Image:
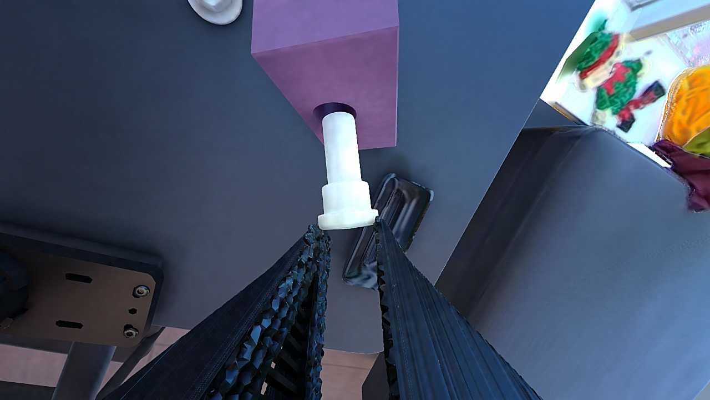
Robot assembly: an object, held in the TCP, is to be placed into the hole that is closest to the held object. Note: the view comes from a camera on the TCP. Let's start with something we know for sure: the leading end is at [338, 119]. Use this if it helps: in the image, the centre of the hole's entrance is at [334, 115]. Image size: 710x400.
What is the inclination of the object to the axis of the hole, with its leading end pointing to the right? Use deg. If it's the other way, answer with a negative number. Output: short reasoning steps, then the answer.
Leading end at [338, 119]
50 mm back along its center line: [349, 225]
If it were straight, that would be at [340, 226]
The difference has a component of 9.0 px to the right
At about 2.28 px/mm, that's 9.0 / 2.28 = 3.9 mm
Its rear end leans asin(3.9 / 50) = 4° that way, so its leading end points to the left
Final answer: -4
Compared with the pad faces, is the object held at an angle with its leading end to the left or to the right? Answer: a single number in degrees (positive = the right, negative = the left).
-1
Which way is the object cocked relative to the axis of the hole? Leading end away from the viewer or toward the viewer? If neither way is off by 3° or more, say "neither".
neither
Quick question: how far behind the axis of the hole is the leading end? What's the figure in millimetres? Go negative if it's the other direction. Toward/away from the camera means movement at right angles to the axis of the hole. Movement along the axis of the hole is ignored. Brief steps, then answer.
Leading end at [338, 119], hole at [334, 115]
Gap along the axis ≈ 3.2 mm
Pushed straight in, it lands at [338, 113]
Its miss has a component of 2.5 px toward the viewer
Scale that way ≈ 1.15 px/mm
Offset = 2.5 / 1.15 = 2.2 mm
Final answer: -2.2
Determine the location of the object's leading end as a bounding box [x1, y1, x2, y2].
[321, 110, 354, 126]
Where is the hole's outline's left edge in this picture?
[312, 115]
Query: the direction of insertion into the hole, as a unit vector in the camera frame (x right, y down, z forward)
[-0.03, -0.99, 0.15]
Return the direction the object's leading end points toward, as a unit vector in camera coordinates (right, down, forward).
[-0.11, -0.99, 0.12]
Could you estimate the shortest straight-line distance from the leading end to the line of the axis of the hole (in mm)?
2.7
